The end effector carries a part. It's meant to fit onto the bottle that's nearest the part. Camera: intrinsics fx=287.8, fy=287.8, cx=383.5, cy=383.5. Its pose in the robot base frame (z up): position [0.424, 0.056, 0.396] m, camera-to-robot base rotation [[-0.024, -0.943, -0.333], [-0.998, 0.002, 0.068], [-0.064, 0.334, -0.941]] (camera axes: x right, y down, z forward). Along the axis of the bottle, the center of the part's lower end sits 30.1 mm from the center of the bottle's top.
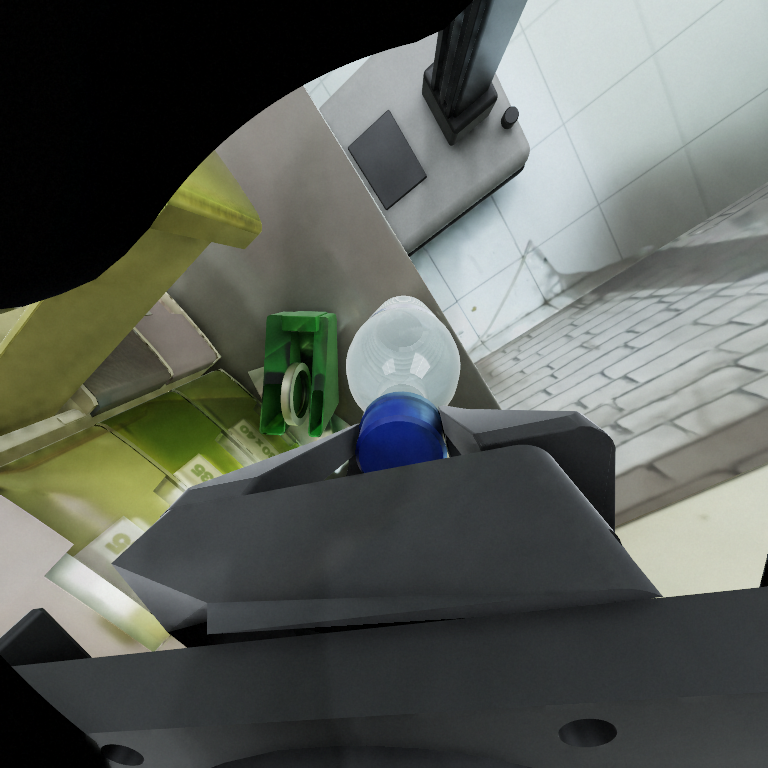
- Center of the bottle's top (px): (401, 407)
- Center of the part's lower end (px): (401, 429)
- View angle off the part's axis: 31°
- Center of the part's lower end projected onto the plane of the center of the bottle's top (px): (402, 402)

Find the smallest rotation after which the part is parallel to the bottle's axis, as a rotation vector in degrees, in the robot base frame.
[1, 2, 0]

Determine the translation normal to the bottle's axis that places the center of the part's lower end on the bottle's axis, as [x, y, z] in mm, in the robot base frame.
[-3.1, 0.0, 0.0]

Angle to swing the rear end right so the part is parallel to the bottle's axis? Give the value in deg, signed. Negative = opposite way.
1

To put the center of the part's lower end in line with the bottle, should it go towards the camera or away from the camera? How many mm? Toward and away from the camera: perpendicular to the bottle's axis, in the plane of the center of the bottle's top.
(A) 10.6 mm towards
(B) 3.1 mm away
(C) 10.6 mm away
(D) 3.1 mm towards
B

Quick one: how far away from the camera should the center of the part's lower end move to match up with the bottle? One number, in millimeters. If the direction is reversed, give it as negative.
3.1

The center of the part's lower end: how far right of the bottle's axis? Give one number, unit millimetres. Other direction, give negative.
0.0

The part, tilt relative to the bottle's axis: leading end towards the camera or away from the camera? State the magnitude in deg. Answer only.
2° towards

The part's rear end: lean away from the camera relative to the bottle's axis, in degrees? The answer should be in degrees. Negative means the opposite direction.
2
